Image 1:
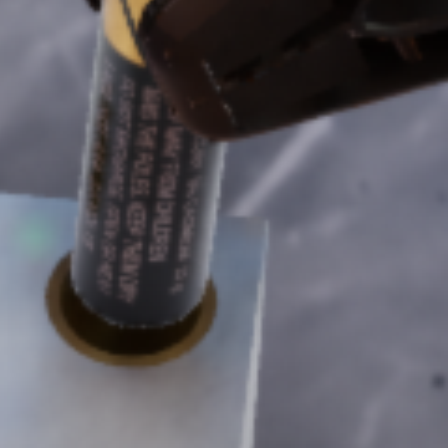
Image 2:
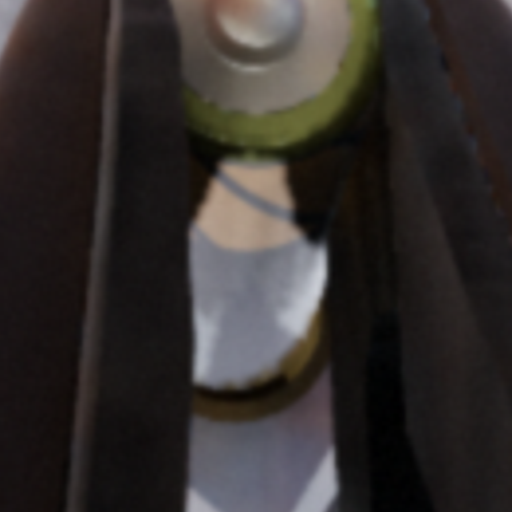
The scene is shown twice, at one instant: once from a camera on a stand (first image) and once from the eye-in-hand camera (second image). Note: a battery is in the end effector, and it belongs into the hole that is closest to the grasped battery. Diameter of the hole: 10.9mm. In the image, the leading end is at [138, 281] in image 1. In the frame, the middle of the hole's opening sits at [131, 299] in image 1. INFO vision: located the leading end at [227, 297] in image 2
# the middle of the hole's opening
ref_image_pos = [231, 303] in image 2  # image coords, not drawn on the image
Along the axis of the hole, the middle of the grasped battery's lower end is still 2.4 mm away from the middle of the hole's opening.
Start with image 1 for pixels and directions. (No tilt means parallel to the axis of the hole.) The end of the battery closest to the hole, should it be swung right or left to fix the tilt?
It should be swung right.

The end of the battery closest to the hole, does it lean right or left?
It leans left.

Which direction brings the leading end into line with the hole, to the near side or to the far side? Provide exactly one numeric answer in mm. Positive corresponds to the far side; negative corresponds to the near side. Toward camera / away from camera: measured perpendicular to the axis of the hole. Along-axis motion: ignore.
+0.1

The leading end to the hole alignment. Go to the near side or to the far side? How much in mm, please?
0.1 mm to the far side

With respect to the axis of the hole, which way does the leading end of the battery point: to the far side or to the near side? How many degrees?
0.8° to the near side
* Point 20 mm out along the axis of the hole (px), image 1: [140, 132]
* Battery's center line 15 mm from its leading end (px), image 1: [154, 154]
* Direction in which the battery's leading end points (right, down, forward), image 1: [-0.07, 0.64, 0.77]
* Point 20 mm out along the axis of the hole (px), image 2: [245, 190]
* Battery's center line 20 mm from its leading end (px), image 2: [237, 198]
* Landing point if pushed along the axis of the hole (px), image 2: [226, 309]
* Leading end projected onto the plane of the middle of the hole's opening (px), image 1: [136, 300]
